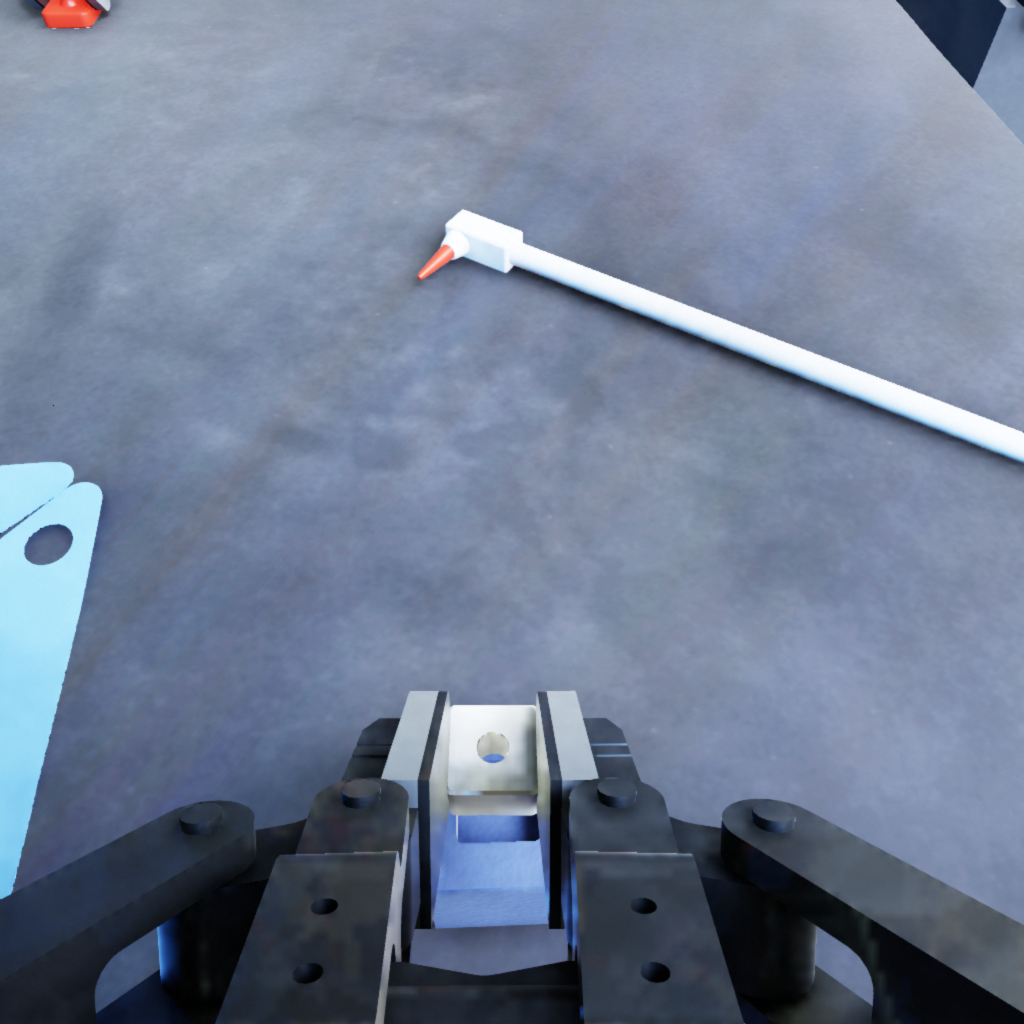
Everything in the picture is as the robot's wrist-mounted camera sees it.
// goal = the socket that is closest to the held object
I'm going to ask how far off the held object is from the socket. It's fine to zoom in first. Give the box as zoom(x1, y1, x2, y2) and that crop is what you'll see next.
zoom(350, 670, 610, 930)
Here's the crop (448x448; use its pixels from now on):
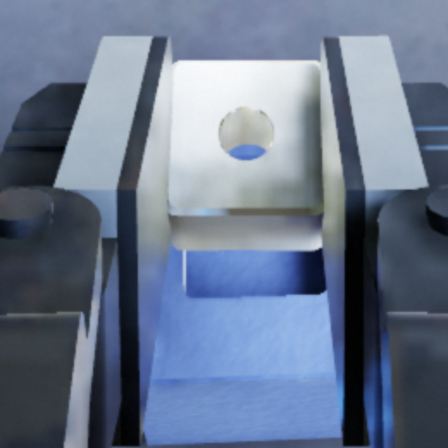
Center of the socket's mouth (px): x=254, y=223
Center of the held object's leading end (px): x=248, y=175
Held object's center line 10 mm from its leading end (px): x=246, y=140
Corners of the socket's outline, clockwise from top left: x=183, y=157, x=321, y=152, x=329, y=293, x=183, y=299
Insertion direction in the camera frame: [0.00, 0.61, 0.79]
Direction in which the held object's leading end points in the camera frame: [0.00, 0.60, 0.80]
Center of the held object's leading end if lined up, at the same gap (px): x=251, y=149
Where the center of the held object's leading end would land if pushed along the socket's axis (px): x=251, y=248
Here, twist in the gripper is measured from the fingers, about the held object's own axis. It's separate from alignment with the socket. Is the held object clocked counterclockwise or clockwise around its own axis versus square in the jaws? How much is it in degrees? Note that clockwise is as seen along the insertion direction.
0°
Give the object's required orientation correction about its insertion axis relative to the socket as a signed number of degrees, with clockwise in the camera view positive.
-2°
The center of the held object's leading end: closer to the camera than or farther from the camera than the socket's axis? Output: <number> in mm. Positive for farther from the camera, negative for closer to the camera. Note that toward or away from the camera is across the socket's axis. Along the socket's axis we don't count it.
-2.9
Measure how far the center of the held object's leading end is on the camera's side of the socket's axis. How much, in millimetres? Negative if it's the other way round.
+2.9
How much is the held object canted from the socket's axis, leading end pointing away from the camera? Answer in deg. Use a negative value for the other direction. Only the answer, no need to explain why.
+1
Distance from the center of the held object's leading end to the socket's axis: 3.0 mm
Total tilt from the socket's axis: 1°
